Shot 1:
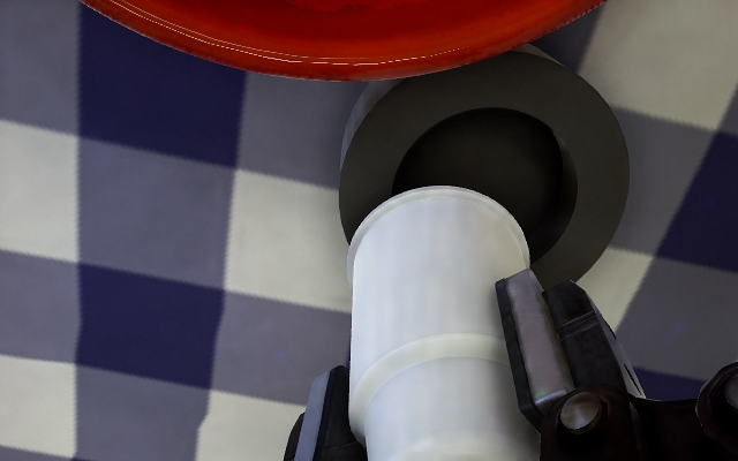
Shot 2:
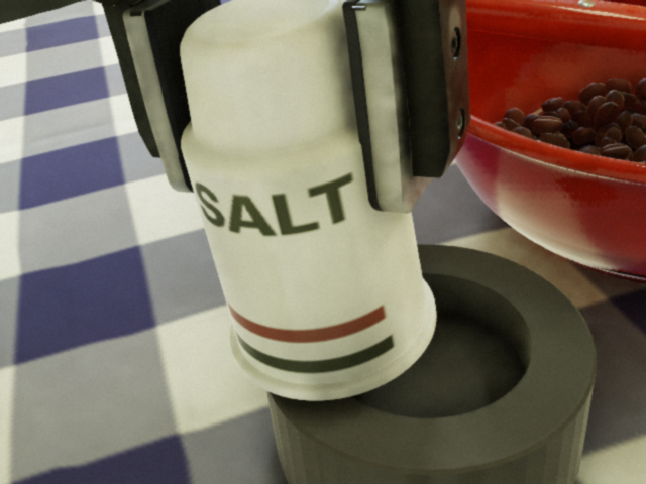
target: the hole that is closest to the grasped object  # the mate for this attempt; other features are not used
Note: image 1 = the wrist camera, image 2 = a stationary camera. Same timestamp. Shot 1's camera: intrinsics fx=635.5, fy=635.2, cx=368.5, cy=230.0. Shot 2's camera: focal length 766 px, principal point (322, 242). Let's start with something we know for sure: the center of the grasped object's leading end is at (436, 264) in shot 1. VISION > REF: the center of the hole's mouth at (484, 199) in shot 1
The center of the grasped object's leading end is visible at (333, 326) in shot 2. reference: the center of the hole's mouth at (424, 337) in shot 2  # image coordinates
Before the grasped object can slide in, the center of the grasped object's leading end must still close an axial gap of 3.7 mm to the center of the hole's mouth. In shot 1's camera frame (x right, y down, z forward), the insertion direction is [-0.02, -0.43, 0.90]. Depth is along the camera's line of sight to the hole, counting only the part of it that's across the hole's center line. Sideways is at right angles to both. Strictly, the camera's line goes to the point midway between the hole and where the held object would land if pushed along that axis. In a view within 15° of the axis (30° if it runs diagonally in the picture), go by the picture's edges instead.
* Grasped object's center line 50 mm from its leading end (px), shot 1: (455, 413)
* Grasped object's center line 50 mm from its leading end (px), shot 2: (286, 124)
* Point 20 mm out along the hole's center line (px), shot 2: (423, 265)
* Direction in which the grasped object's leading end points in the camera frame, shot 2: [0.18, 0.80, 0.57]
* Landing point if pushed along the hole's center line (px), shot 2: (334, 338)
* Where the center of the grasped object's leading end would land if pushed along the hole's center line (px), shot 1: (435, 257)
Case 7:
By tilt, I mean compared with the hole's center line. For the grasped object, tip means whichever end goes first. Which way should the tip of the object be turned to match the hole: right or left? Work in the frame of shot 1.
Left
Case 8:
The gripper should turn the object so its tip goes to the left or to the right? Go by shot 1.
So the tip goes to the left.
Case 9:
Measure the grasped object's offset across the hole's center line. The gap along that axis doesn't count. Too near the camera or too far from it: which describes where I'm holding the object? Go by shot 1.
Too far from it.
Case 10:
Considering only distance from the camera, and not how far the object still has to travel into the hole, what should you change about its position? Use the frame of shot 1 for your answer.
Move it closer to the camera
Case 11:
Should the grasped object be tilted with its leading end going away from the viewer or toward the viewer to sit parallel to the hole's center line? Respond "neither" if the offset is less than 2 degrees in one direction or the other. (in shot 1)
Away
